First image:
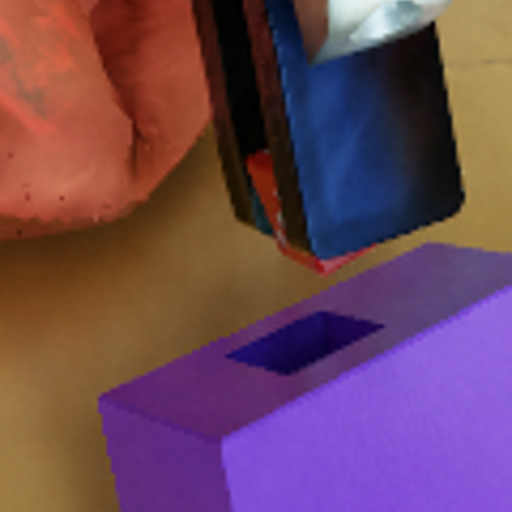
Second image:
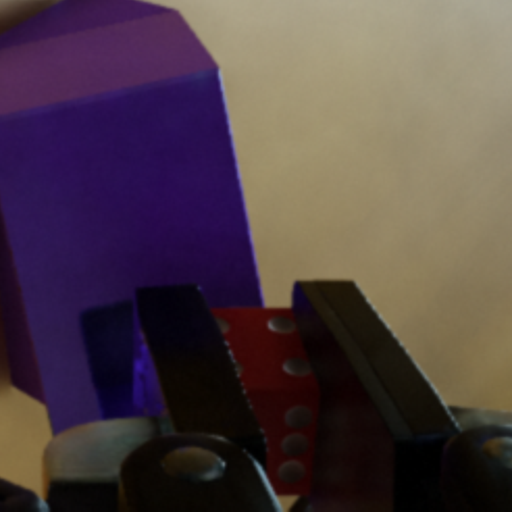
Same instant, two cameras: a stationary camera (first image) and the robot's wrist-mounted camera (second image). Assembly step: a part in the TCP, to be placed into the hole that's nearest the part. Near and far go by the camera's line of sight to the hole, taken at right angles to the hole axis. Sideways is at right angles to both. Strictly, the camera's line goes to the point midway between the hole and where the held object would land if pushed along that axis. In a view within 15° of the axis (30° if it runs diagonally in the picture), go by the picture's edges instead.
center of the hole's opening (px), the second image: (150, 354)
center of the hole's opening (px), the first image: (305, 340)
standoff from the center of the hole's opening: 14 mm
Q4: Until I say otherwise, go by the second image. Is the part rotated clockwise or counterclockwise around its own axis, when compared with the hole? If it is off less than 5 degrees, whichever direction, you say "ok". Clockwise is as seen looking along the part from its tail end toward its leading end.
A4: clockwise
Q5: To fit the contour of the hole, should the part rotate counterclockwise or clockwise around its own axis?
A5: counterclockwise
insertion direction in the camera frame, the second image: [-0.01, -0.22, 0.98]
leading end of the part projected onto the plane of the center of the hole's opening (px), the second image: (212, 308)
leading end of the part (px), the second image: (233, 358)
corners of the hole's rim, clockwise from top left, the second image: (76, 310), (201, 284), (223, 397), (101, 423)
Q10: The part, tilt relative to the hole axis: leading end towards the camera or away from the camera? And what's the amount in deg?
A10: 11.2 degrees towards
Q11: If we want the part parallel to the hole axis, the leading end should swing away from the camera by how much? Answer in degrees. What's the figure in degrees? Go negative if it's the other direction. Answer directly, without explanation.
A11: 11.2
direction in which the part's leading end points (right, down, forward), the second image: [-0.02, -0.41, 0.91]
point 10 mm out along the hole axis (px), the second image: (163, 392)
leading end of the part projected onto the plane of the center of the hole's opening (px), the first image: (370, 337)
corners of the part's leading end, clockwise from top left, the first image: (280, 256), (376, 201), (425, 219), (324, 280)
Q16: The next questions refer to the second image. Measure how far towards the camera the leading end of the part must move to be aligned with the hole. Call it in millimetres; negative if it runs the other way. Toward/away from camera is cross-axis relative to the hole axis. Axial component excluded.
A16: -3
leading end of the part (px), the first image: (351, 238)
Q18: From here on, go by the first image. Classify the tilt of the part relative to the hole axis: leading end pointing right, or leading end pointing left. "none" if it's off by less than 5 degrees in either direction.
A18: right
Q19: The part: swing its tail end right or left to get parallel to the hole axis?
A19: right
